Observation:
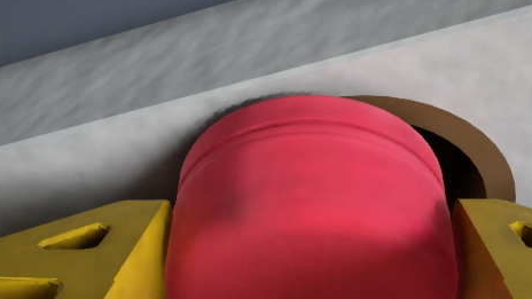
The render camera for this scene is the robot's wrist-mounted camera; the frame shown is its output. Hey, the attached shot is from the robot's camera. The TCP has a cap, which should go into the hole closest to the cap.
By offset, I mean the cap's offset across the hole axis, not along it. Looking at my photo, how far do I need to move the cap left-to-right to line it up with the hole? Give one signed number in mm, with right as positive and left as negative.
+5.4 mm

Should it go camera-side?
No.
